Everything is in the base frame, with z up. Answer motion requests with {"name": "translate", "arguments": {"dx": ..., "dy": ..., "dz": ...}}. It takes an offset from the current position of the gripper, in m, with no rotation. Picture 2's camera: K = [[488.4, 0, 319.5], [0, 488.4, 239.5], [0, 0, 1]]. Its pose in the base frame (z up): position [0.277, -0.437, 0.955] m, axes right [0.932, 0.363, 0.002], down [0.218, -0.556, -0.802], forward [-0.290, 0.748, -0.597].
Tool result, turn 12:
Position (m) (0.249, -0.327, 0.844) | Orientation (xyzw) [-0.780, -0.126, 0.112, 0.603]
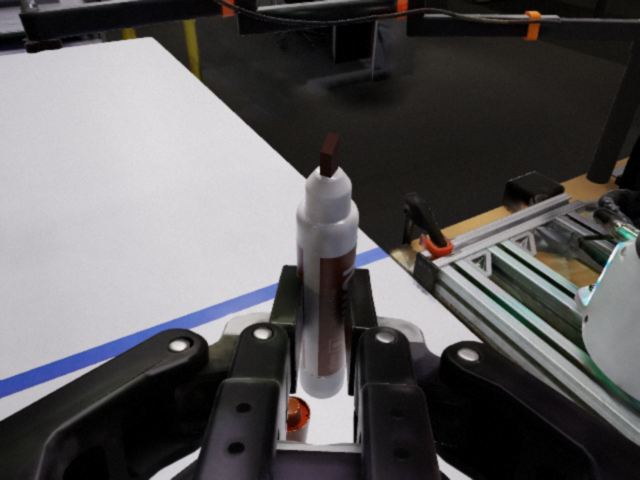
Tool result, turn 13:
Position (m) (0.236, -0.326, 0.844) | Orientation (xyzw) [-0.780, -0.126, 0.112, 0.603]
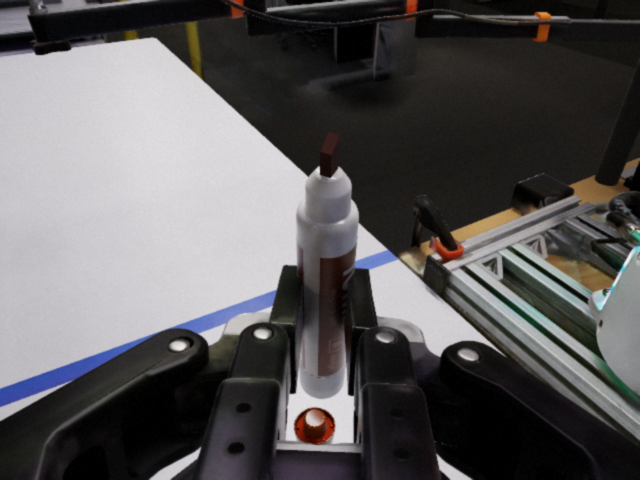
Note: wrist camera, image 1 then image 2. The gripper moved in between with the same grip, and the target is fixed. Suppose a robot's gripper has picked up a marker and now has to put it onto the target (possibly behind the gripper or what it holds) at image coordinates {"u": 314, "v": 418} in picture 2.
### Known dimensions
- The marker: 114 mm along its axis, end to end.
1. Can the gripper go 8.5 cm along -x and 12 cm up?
{"name": "translate", "arguments": {"dx": -0.085, "dy": 0.000, "dz": 0.120}}
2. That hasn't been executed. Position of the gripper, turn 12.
(0.249, -0.327, 0.844)
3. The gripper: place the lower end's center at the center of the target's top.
{"name": "translate", "arguments": {"dx": -0.004, "dy": 0.001, "dz": -0.031}}
